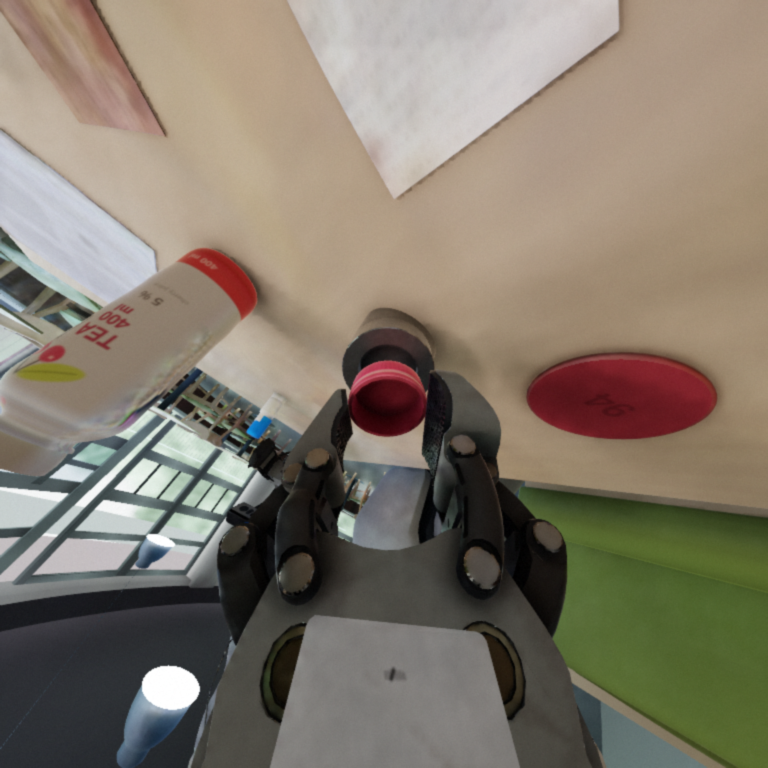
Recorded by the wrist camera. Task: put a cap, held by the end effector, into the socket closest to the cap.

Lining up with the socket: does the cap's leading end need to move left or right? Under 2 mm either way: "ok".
ok
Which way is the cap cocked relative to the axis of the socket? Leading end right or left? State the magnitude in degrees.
4 deg left
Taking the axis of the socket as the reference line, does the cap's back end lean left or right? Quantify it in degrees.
4 deg right
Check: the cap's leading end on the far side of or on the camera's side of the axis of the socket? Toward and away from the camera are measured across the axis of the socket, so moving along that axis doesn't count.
Camera's side
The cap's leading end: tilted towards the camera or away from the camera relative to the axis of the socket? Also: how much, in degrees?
2 deg towards
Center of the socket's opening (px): (387, 372)
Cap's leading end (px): (387, 389)
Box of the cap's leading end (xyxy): [353, 359, 421, 414]
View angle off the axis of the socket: 29 deg
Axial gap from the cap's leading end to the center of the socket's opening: 34.5 mm
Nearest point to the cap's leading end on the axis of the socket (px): (384, 400)
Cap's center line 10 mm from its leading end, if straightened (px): (386, 399)
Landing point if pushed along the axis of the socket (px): (389, 362)
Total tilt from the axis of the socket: 5 deg
